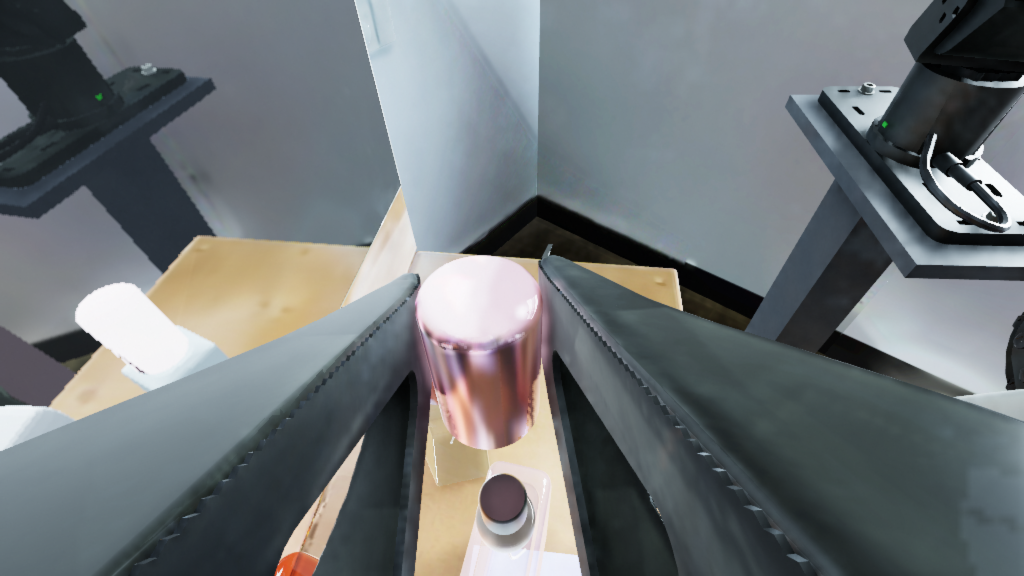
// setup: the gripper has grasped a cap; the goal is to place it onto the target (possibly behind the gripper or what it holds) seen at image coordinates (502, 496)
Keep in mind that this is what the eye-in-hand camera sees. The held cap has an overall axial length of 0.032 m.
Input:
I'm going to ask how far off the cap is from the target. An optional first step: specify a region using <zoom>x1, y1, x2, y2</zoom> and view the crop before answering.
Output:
<zoom>260, 190, 620, 550</zoom>
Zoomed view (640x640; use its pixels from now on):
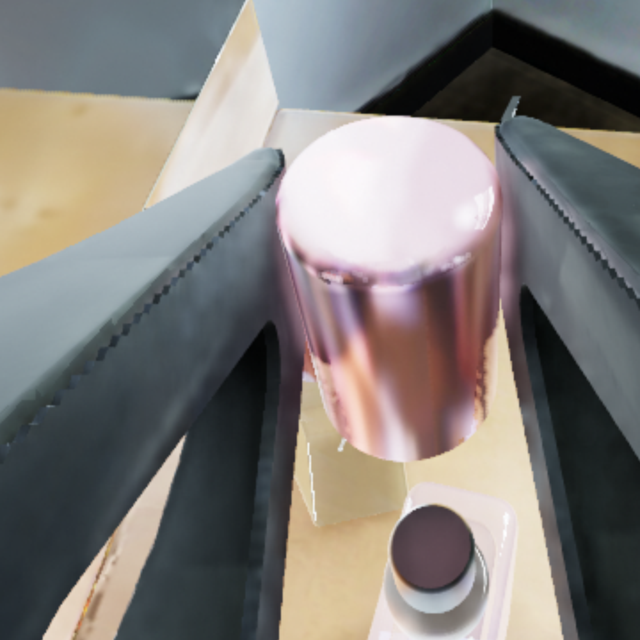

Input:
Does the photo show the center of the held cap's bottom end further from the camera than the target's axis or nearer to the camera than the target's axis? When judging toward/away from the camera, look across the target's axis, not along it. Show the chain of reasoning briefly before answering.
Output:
Lower end at (409, 379), target at (431, 545)
Gap along the axis ≈ 32.0 mm
Pushed straight on, it lands at (423, 490)
Its miss has a component of 55.5 px further from the camera
Scale that way ≈ 7.57 px/mm
Offset = 55.5 / 7.57 = 7.3 mm
Final answer: further

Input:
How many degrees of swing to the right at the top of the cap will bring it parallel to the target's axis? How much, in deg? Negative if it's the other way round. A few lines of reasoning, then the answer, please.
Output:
Lower end at (409, 379)
30 mm back along its center line: (388, 186)
If it were straight, that would be at (386, 202)
The difference has a component of 3.4 px to the right
At about 12.24 px/mm, that's 3.4 / 12.24 = 0.3 mm
Its top leans asin(0.3 / 30) = 1° that way, so its lower end points to the left
Final answer: -1

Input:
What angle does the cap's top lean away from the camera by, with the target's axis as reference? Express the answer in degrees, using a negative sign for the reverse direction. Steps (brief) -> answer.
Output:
If it were straight, the cap would be seen about 28° from end-on
It's seen about 31° from end-on
Its top leans 31 - 28 = 3° further from the camera, so its lower end points nearer to the camera
Final answer: 3
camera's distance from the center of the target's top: 11.7 cm
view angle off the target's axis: 17°
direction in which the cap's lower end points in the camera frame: [0.03, 0.71, 0.70]
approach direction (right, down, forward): [0.03, 0.67, 0.74]
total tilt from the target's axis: 3°
